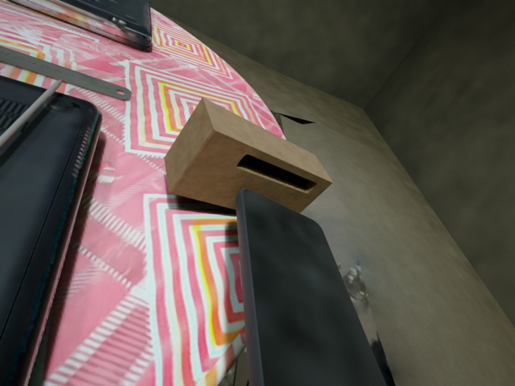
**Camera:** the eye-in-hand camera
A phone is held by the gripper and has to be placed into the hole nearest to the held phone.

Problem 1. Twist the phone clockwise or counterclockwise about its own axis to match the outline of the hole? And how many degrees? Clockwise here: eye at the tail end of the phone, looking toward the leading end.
Clockwise, 2.4°

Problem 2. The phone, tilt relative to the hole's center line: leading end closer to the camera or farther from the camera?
Farther

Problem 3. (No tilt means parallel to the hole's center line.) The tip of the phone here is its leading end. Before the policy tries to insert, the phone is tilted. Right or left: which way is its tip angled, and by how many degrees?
Right, 5.9 degrees

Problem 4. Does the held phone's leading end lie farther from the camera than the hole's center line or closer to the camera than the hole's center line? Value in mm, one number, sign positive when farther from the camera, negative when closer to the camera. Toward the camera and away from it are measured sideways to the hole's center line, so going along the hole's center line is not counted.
8

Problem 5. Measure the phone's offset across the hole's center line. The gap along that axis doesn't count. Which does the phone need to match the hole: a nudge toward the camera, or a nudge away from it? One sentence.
It needs a nudge toward the camera.

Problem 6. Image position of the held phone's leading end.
[279, 208]

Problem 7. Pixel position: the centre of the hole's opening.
[280, 176]

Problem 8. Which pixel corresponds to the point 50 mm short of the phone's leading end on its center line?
[293, 259]

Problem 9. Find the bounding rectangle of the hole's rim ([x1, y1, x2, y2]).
[234, 153, 318, 194]

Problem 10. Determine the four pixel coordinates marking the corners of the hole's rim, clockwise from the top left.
[246, 153], [318, 183], [307, 194], [234, 167]

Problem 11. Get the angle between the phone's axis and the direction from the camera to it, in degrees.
40.3°

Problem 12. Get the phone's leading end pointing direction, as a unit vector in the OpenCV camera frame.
[-0.10, -0.58, 0.80]

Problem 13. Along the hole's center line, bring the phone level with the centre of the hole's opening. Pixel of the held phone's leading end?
[270, 188]
